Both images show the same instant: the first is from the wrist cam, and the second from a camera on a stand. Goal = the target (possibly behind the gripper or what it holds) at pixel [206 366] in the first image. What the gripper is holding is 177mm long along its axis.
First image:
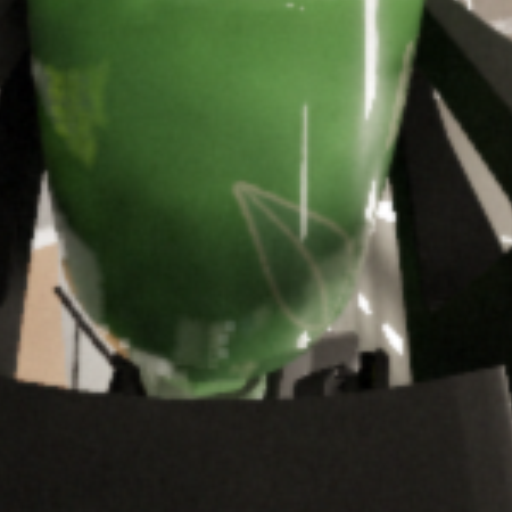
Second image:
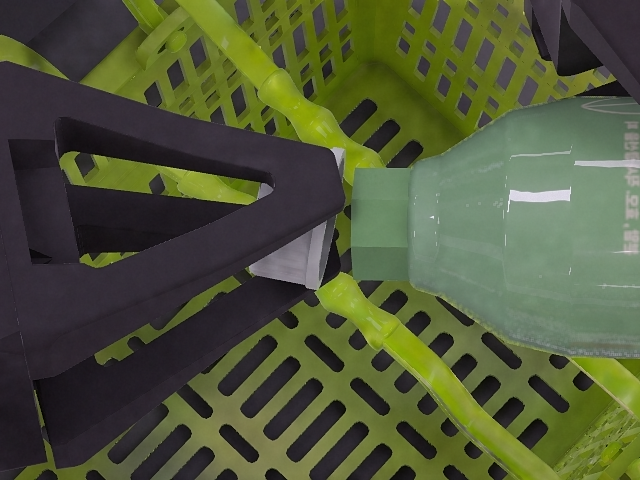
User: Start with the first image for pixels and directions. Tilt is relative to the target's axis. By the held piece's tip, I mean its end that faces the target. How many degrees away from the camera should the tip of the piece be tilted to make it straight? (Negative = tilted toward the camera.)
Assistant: -10°

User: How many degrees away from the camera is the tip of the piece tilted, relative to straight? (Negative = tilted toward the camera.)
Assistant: 10°

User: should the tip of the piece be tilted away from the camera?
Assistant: no

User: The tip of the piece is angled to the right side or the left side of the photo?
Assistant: It is angled to the left side.

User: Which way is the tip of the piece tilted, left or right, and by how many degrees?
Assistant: Left, 4 degrees
